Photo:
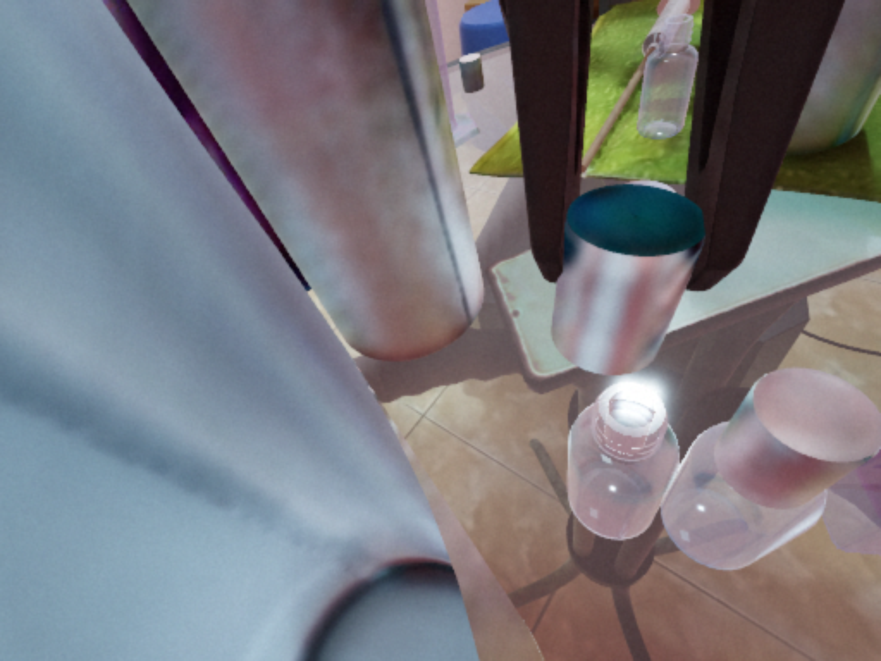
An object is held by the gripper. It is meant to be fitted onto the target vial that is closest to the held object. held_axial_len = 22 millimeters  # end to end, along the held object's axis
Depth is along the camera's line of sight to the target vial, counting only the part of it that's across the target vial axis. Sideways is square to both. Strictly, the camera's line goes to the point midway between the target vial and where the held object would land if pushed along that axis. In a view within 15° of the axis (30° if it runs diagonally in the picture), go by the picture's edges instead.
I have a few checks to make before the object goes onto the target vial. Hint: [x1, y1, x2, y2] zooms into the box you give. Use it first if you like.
[460, 200, 760, 500]
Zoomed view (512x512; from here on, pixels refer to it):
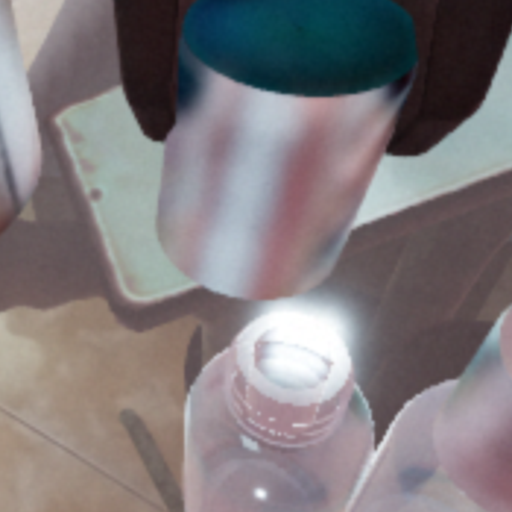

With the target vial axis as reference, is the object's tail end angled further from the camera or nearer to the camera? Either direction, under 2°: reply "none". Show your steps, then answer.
If it were straight, the object would be seen about 39° from end-on
It's seen about 44° from end-on
Its tail end leans 44 - 39 = 5° further from the camera, so its bottom points nearer to the camera
Final answer: further

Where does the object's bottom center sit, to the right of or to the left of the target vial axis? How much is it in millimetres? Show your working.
Bottom at [245, 230], target vial at [291, 356]
Gap along the axis ≈ 22.1 mm
Pushed straight on, it lands at [232, 347]
Its miss has a component of 60.1 px to the left
Scale that way ≈ 9.36 px/mm
Offset = 60.1 / 9.36 = 6.4 mm
Final answer: left, 6.4 mm

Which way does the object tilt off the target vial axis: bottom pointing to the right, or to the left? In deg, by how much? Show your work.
Bottom at [245, 230]
20 mm back along its center line: [292, 49]
If it were straight, that would be at [263, 60]
The difference has a component of 25.7 px to the right
At about 14.43 px/mm, that's 25.7 / 14.43 = 1.8 mm
Its tail end leans asin(1.8 / 20) = 5° that way, so its bottom points to the left
Final answer: left, 5°
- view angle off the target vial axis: 31°
